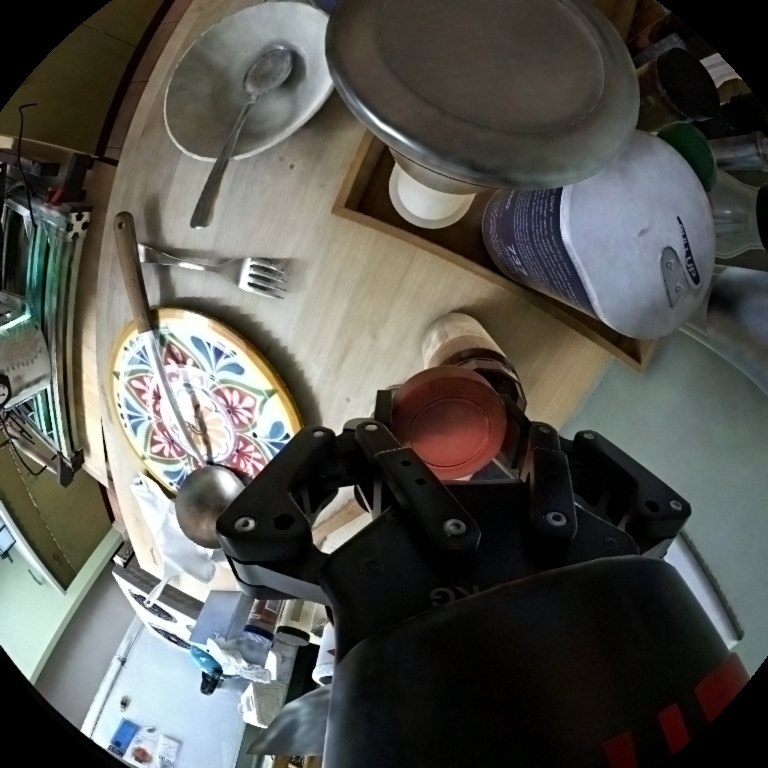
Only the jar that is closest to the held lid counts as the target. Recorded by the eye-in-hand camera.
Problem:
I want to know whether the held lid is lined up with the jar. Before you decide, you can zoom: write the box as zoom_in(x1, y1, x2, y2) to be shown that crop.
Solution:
zoom_in(290, 270, 600, 580)
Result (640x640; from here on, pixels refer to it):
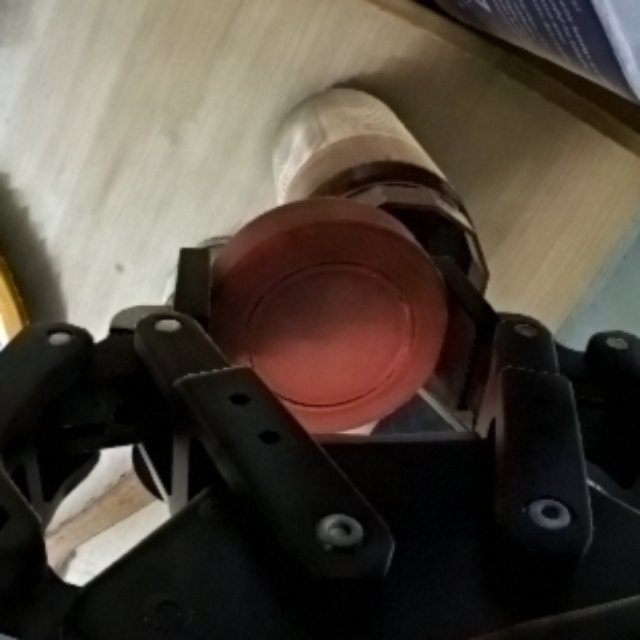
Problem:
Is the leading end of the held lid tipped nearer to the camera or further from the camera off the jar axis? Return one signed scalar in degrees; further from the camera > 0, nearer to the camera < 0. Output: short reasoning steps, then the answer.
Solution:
Leading end at (318, 306)
10 mm back along its center line: (326, 329)
If it were straight, that would be at (322, 330)
The difference has a component of 0.0 px nearer to the camera
At about 3.74 px/mm, that's 0.0 / 3.74 = 0.0 mm
Its rear end leans asin(0.0 / 10) = 0° that way
Final answer: 0
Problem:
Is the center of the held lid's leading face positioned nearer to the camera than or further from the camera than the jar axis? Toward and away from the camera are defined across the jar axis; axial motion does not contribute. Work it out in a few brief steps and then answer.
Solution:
Leading end at (318, 306), jar at (397, 292)
Gap along the axis ≈ 9.1 mm
Pushed straight on, it lands at (315, 287)
Its miss has a component of 26.7 px nearer to the camera
Scale that way ≈ 3.45 px/mm
Offset = 26.7 / 3.45 = 7.7 mm
Final answer: nearer
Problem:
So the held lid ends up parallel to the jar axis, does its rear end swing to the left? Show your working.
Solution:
Leading end at (318, 306)
10 mm back along its center line: (326, 329)
If it were straight, that would be at (322, 330)
The difference has a component of 3.4 px to the right
At about 4.49 px/mm, that's 3.4 / 4.49 = 0.8 mm
Its rear end leans asin(0.8 / 10) = 5° that way, so its leading end points to the left
Final answer: yes
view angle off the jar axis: 32°
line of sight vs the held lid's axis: 32°
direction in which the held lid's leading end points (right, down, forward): [0.00, -0.40, 0.91]
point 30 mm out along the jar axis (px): (422, 362)
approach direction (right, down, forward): [0.08, -0.43, 0.90]
